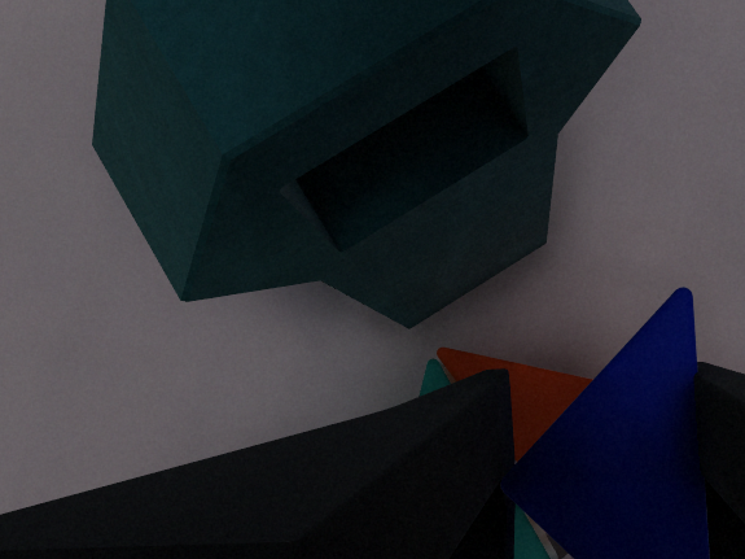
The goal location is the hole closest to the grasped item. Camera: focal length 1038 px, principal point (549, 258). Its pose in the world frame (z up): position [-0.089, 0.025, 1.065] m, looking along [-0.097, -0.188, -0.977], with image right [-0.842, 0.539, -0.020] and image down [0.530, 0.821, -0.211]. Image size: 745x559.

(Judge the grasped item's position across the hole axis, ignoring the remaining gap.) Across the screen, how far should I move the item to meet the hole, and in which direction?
2 mm to the left

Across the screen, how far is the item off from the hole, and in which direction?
2 mm to the right

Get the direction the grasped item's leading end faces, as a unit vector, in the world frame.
[0.25, -0.97, -0.03]

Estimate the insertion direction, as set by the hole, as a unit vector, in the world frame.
[0.00, -1.00, 0.00]

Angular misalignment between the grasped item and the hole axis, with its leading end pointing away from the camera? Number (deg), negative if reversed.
1.3

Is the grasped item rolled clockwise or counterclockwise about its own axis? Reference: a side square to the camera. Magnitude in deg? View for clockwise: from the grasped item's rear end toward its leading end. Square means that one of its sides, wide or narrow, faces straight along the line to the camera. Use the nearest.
Clockwise, 4.4°

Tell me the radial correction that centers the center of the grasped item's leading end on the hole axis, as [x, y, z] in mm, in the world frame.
[2.0, 0.0, 1.8]

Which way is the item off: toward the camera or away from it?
Away from the camera, 2 mm.

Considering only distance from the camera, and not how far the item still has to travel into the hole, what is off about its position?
It is too far from the camera

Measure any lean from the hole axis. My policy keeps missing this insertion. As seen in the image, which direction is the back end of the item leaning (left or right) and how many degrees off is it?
Right, 14.5 degrees

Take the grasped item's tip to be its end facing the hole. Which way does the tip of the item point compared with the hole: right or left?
Left

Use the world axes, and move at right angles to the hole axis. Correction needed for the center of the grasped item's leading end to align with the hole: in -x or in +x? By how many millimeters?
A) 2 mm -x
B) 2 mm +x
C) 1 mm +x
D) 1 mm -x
B
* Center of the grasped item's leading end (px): (591, 396)
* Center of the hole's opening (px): (419, 160)
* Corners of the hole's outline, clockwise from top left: (277, 190), (517, 45), (528, 137), (340, 253)
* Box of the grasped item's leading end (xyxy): [495, 281, 682, 490]
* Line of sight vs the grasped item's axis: 85.8°
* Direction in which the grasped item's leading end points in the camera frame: [-0.73, -0.66, 0.19]
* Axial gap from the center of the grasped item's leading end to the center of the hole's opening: 34 mm
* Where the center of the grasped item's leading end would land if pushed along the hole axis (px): (436, 156)
